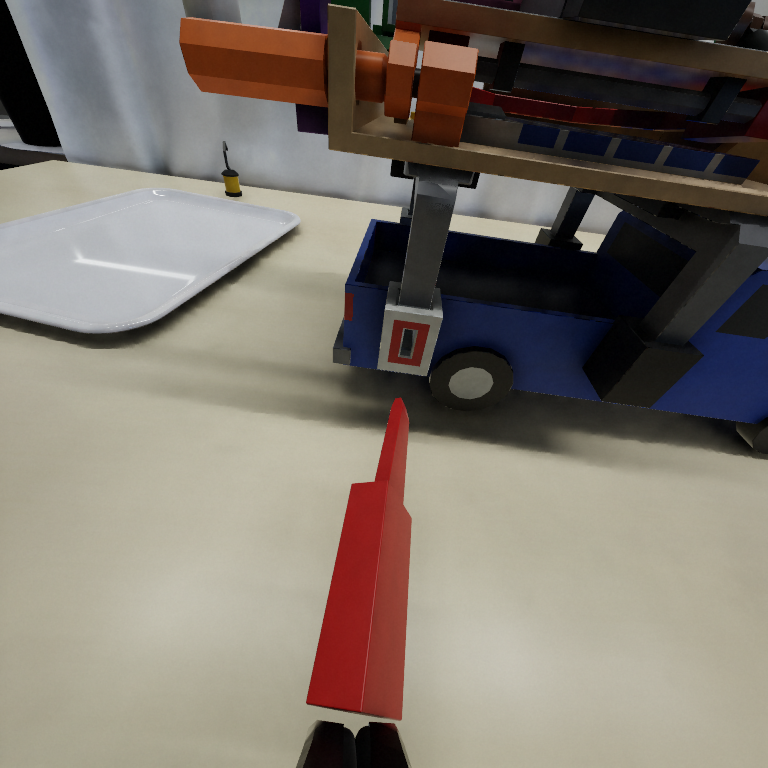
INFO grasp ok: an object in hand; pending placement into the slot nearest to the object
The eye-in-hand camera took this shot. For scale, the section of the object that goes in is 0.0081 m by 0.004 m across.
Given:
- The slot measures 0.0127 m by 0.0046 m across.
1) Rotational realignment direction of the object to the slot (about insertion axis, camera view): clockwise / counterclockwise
clockwise

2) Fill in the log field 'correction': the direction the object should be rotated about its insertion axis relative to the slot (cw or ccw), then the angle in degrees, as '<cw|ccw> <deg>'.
cw 26

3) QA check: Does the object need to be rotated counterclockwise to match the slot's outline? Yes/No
No

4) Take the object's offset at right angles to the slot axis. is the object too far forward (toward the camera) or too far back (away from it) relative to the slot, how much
too far back, 1.9 mm
